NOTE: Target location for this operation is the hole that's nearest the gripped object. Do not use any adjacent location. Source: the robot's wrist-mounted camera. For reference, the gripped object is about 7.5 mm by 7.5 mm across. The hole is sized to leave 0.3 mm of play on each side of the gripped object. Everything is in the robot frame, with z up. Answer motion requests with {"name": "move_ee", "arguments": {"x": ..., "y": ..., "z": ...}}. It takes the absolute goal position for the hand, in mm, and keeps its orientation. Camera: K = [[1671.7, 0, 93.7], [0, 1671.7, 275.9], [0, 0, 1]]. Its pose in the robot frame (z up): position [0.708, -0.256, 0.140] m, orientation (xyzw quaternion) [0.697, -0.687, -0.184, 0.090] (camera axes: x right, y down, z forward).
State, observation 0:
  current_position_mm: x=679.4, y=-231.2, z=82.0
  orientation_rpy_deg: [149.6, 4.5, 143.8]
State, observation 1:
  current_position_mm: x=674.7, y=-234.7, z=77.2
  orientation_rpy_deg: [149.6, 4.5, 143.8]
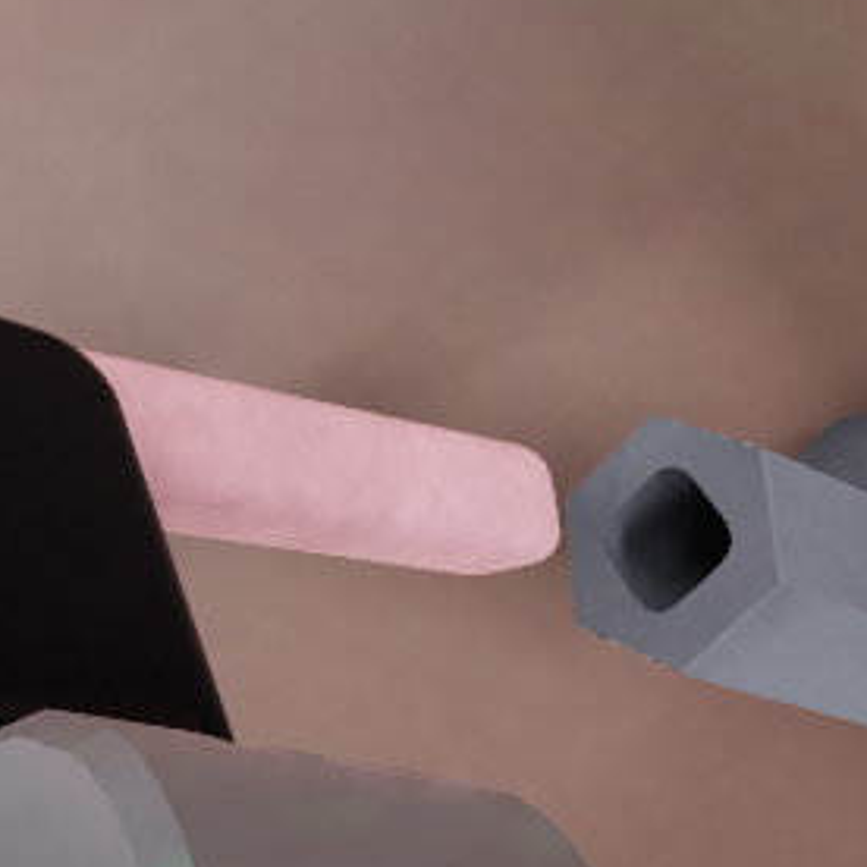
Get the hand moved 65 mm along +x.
{"name": "move_ee", "arguments": {"x": 739.7, "y": -234.7, "z": 77.2}}
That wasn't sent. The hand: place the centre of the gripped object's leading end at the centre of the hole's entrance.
{"name": "move_ee", "arguments": {"x": 671.3, "y": -244.6, "z": 73.2}}
